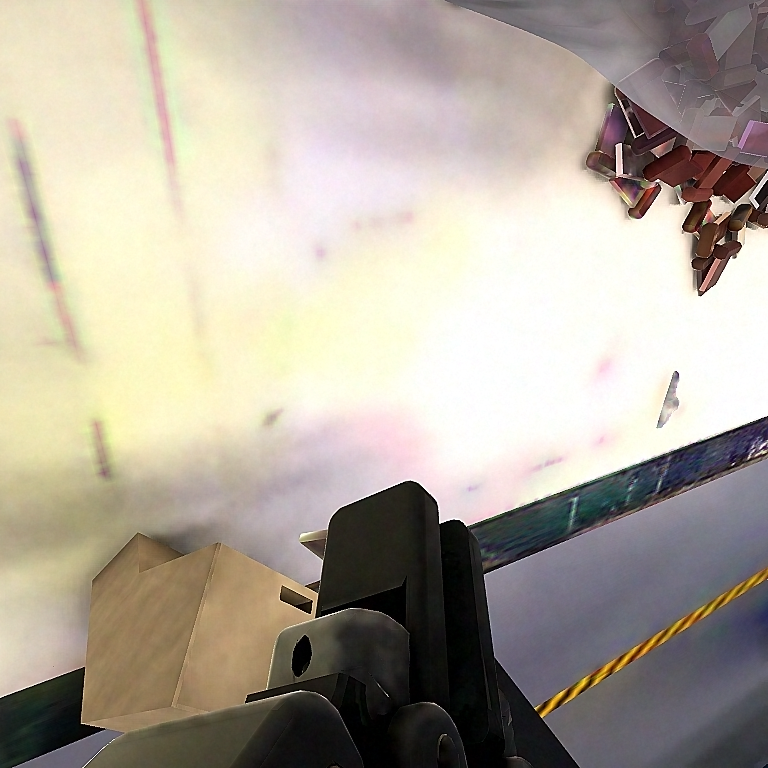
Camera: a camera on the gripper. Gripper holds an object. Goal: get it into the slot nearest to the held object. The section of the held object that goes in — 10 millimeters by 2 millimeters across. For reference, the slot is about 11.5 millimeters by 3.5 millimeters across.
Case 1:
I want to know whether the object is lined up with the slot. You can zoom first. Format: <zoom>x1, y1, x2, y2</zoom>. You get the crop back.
<zoom>150, 460, 350, 660</zoom>
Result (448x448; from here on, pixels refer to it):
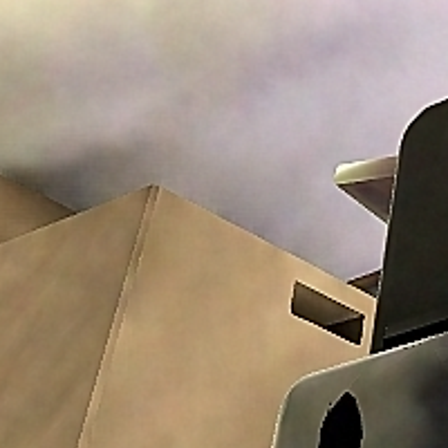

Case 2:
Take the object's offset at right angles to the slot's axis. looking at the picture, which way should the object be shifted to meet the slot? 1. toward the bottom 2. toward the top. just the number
1

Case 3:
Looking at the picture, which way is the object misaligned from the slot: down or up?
Up

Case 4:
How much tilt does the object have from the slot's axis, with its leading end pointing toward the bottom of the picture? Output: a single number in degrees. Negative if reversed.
-8

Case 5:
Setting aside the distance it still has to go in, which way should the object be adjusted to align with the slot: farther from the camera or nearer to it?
Farther

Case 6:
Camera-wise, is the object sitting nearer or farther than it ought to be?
nearer

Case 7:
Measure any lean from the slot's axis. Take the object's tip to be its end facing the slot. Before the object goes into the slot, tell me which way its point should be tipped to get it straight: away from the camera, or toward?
Toward

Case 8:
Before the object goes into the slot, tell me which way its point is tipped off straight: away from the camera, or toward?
Away

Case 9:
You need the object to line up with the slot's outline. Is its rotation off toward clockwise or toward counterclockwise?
It's off toward clockwise.

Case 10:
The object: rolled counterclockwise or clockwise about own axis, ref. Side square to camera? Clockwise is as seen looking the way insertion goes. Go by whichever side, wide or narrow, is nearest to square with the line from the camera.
Clockwise
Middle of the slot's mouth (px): x=328, y=313
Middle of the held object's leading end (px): x=366, y=199
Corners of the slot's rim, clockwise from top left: x=295, y=280, x=364, y=315, x=360, y=346, x=289, y=312
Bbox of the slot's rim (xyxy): [289, 280, 364, 346]
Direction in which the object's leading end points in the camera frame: [-0.82, 0.28, 0.50]

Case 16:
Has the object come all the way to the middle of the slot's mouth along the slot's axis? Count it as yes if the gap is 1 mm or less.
No
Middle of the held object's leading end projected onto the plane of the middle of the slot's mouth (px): x=251, y=238
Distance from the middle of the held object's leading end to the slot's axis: 13 mm
